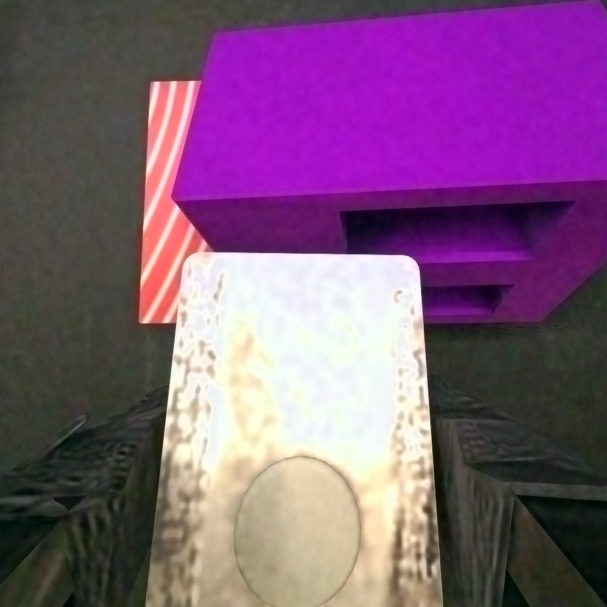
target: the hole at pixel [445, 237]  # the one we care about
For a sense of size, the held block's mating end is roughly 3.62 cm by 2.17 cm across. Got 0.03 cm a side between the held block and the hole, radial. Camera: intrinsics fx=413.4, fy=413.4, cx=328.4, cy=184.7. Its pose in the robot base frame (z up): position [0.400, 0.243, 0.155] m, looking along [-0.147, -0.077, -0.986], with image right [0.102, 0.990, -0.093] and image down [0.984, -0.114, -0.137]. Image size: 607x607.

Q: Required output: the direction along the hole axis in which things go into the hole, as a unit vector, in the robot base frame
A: [-0.90, 0.06, -0.44]
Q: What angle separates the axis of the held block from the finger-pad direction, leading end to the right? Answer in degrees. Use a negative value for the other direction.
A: 0
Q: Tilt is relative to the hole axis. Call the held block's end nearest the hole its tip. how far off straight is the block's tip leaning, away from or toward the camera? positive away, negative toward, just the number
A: -15°
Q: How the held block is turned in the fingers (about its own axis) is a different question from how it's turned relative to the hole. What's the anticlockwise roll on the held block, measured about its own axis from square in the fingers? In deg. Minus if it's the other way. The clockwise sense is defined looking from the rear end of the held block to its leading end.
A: -1
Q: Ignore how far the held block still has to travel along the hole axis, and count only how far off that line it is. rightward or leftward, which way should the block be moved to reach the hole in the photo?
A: rightward
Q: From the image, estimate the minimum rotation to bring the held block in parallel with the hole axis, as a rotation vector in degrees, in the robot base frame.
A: [-2, -15, 1]
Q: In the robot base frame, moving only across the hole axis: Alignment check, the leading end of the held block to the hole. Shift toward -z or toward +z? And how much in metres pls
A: -z, 0.0006 m
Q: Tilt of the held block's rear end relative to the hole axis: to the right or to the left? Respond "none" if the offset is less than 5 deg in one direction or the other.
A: none
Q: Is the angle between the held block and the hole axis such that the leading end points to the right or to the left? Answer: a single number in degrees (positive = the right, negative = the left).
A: 2
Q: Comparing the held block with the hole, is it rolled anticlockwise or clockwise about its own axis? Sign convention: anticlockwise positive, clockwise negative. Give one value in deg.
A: -10
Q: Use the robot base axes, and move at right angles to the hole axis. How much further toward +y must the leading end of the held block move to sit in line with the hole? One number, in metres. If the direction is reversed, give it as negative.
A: 0.0257
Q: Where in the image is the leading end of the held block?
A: (303, 263)
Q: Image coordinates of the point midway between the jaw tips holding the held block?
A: (302, 392)
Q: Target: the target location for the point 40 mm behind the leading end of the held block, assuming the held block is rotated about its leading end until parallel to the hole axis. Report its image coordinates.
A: (289, 562)
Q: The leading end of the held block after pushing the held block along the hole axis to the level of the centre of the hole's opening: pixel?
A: (304, 241)
